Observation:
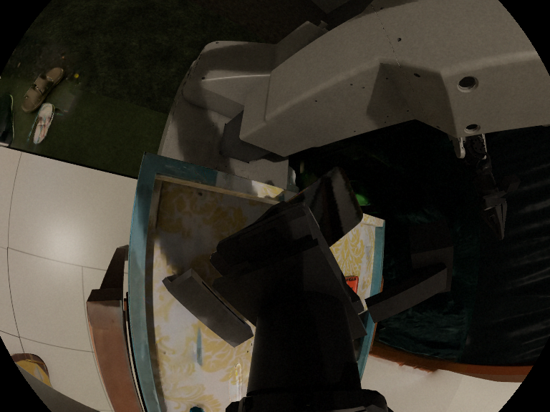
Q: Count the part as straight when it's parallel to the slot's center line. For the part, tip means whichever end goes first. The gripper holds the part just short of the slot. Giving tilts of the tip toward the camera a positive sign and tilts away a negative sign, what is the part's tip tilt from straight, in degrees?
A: -4°
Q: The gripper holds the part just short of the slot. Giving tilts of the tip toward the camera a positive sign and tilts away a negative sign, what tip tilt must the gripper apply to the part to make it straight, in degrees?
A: +4°
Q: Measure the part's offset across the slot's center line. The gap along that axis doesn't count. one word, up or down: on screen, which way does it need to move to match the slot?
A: down
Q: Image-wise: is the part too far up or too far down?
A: Too far up
